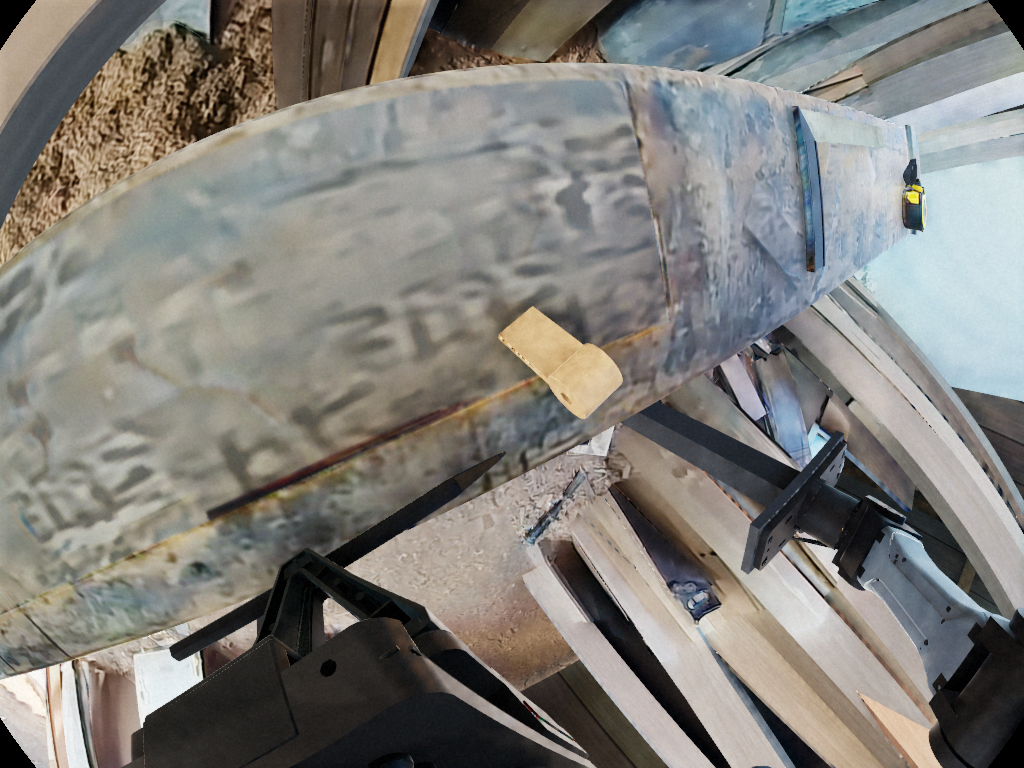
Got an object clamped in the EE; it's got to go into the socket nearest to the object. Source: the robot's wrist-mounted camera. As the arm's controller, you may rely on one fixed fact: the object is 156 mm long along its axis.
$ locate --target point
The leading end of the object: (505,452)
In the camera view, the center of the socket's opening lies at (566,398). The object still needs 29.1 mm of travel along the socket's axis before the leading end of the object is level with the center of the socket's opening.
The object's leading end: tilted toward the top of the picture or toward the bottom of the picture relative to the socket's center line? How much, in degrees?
8° down

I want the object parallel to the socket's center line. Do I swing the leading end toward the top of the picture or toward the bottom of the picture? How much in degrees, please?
8° up

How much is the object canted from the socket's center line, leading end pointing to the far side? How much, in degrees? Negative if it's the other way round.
8

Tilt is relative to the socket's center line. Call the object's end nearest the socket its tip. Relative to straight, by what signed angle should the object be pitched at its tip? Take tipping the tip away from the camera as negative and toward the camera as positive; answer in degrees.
+8°
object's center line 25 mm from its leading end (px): (445,491)
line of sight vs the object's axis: 79°
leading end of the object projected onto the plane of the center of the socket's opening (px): (565,397)
